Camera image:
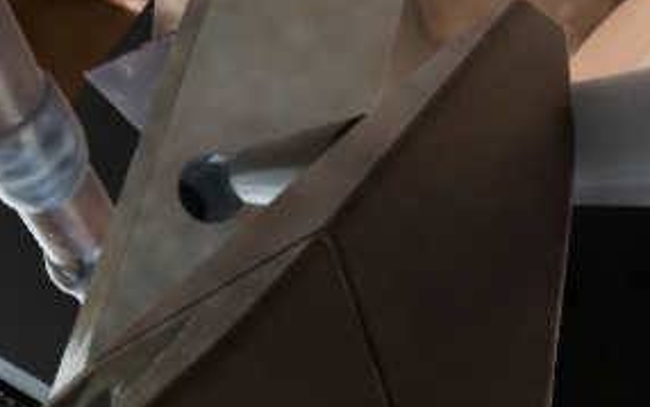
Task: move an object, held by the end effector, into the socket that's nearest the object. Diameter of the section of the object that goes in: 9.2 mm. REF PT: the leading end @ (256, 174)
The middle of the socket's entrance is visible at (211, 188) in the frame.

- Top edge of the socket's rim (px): (210, 153)
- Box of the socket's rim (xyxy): [177, 154, 245, 223]
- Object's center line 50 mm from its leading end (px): (409, 160)
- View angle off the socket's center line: 15.3°
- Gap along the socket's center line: 13.1 mm
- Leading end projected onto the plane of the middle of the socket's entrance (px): (233, 188)
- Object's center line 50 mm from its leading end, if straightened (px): (403, 84)

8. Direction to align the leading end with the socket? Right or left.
Left

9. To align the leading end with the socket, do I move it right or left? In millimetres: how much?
Left, 3.4 mm

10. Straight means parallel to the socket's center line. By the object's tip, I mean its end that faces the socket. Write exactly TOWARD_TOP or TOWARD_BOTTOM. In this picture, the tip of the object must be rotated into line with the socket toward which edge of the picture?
TOWARD_BOTTOM

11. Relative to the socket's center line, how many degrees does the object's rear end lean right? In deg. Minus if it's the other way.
0.0
